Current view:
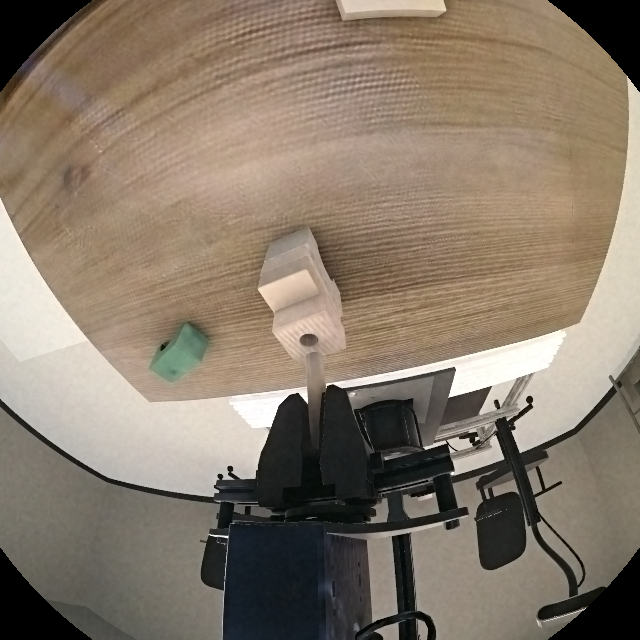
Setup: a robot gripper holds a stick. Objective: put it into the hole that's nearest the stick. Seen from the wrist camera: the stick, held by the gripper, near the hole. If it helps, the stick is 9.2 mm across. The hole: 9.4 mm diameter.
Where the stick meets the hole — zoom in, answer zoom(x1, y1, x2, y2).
zoom(270, 310, 370, 410)
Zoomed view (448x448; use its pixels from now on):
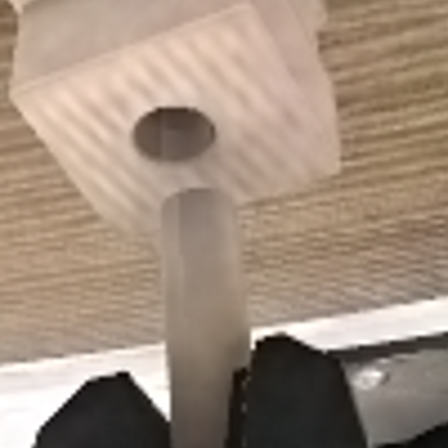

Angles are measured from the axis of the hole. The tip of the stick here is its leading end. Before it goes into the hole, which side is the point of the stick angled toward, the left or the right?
It's angled toward the left.

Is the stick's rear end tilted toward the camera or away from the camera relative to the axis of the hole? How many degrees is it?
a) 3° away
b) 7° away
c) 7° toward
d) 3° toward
b

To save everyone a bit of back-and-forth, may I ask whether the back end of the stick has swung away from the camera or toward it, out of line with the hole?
Away

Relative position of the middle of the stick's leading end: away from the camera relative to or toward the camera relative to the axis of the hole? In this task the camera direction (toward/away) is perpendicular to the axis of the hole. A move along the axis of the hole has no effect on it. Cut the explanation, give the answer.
away
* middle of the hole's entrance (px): (174, 138)
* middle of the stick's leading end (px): (197, 209)
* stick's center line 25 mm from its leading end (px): (213, 403)
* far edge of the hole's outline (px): (175, 167)
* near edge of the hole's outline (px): (173, 108)
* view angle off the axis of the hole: 45°
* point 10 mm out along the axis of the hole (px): (174, 202)
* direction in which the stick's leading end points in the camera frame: [-0.08, -0.74, 0.67]
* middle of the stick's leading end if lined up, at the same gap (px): (174, 177)
